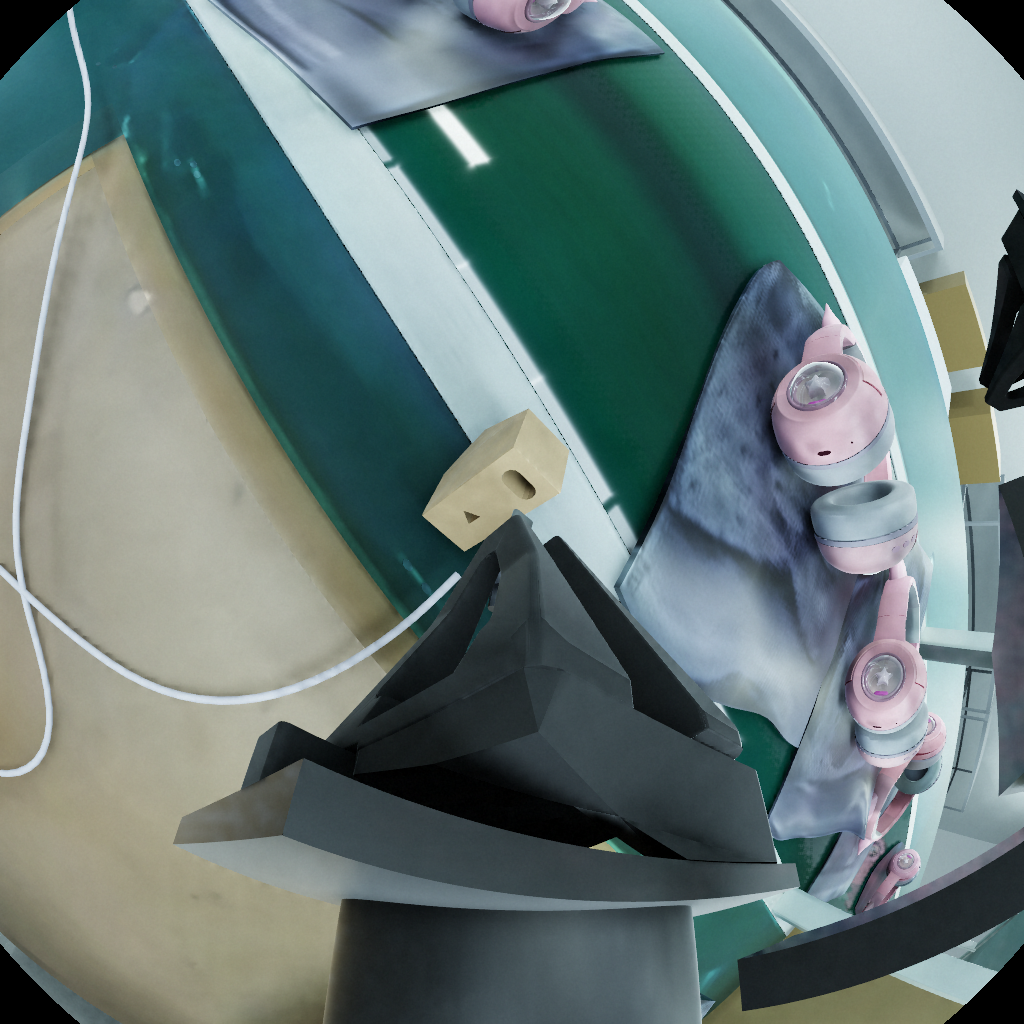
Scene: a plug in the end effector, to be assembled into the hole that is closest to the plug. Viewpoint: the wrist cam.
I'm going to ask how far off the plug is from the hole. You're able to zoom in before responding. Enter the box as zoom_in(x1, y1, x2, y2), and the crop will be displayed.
zoom_in(490, 430, 590, 530)
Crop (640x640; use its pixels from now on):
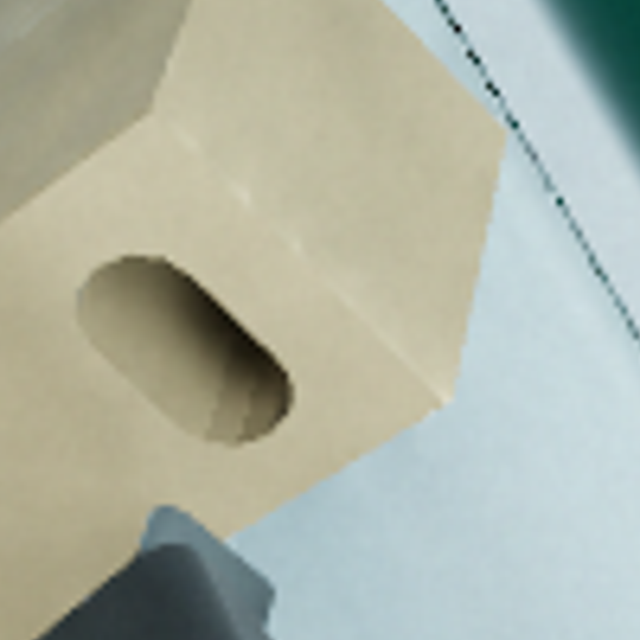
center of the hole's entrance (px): (183, 352)
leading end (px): (212, 555)
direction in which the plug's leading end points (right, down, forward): [0.24, -0.73, 0.64]
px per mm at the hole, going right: 19.4
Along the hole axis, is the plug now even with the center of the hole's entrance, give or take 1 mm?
no
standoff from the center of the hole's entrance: 10.1 mm
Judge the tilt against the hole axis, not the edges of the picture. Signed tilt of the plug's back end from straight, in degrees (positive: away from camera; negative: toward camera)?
+9°
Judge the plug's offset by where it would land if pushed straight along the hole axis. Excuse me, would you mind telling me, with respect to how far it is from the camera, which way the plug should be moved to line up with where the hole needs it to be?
Nearer the camera
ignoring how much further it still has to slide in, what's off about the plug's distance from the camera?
it's too far
